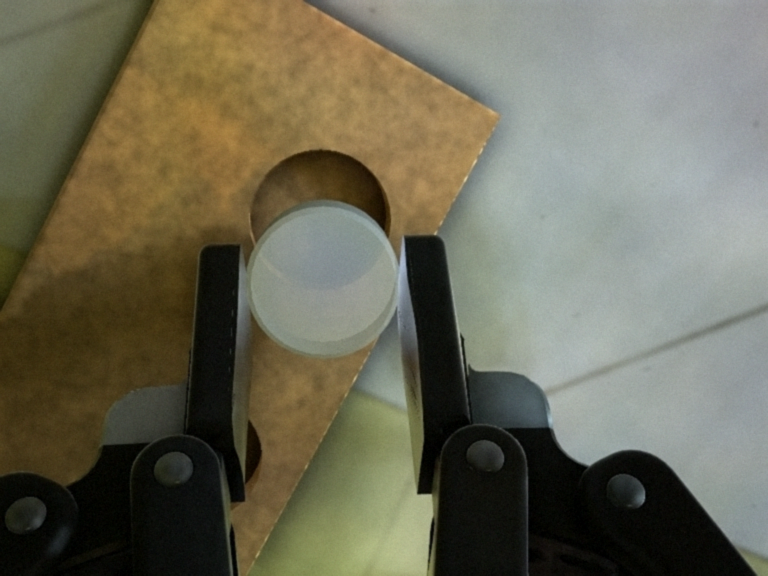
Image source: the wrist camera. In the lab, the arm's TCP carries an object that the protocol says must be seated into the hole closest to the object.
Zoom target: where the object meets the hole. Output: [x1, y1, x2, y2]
[120, 120, 500, 500]
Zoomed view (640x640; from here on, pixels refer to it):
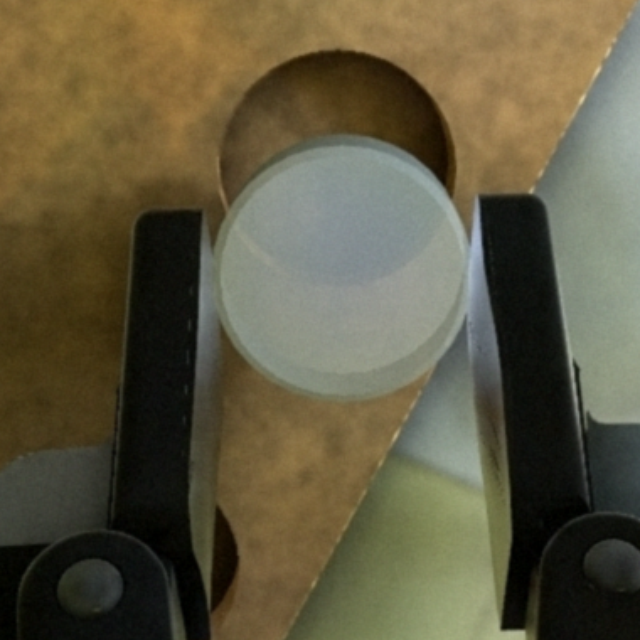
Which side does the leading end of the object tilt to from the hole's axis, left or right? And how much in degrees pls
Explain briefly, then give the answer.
Leading end at x=343, y=255
10 mm back along its center line: x=343, y=272
If it were straight, that would be at x=349, y=273
The difference has a component of 6.0 px left
At about 9.56 px/mm, that's 6.0 / 9.56 = 0.6 mm
Its back end leans asin(0.6 / 10) = 3° that way, so its leading end points right
Final answer: Right, 3°
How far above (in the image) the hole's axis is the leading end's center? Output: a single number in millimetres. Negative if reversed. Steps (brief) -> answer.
Leading end at x=343, y=255, hole at x=338, y=170
Gap along the axis ≈ 9.5 mm
Pushed straight in, it lands at x=338, y=240
Its miss has a component of 70.4 px down in the image
Scale that way ≈ 8.5 px/mm
Offset = 70.4 / 8.5 = 8.3 mm
Final answer: -8.3
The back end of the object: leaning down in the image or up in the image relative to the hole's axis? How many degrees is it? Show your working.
Leading end at x=343, y=255
10 mm back along its center line: x=343, y=272
If it were straight, that would be at x=349, y=273
The difference has a component of 1.1 px up in the image
At about 9.37 px/mm, that's 1.1 / 9.37 = 0.1 mm
Its back end leans asin(0.1 / 10) = 1° that way, so its leading end points down in the image
Final answer: Up, 1°
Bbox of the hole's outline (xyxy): [218, 50, 455, 286]
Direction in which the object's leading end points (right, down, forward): [-0.06, -0.19, 0.98]
